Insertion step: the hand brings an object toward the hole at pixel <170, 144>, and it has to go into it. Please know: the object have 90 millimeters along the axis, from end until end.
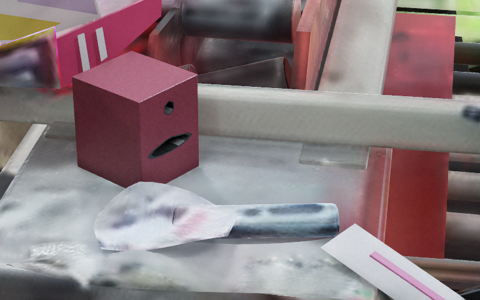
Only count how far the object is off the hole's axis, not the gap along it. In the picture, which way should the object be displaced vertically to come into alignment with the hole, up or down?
Up
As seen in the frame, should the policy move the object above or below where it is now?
Above
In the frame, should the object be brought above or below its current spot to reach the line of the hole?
Above
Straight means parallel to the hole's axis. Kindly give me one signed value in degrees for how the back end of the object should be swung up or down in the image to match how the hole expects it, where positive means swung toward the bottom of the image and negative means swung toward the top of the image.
-11.6°
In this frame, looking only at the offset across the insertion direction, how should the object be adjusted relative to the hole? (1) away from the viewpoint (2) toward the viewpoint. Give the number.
2
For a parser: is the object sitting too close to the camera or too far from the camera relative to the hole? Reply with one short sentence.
It is too far from the camera.
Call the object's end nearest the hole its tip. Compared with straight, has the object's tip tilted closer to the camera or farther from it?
Closer to the camera.
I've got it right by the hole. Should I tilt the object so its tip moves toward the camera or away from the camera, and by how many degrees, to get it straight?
Tip away from the camera, 9.0°
